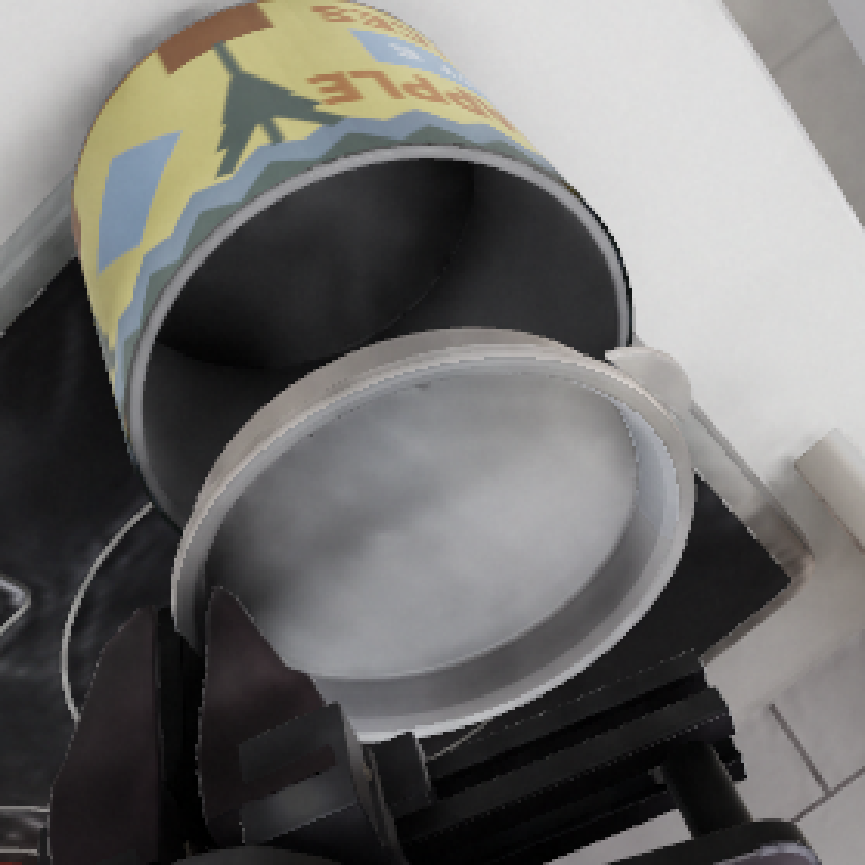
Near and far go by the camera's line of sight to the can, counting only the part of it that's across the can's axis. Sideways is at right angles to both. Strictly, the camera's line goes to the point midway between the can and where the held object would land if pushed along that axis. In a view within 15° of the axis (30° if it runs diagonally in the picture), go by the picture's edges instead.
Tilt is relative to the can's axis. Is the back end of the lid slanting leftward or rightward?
It slants leftward.
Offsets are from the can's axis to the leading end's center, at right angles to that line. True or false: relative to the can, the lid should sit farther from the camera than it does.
False
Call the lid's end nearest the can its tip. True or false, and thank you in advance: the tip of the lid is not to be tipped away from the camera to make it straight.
False
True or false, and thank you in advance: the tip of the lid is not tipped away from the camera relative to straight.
True
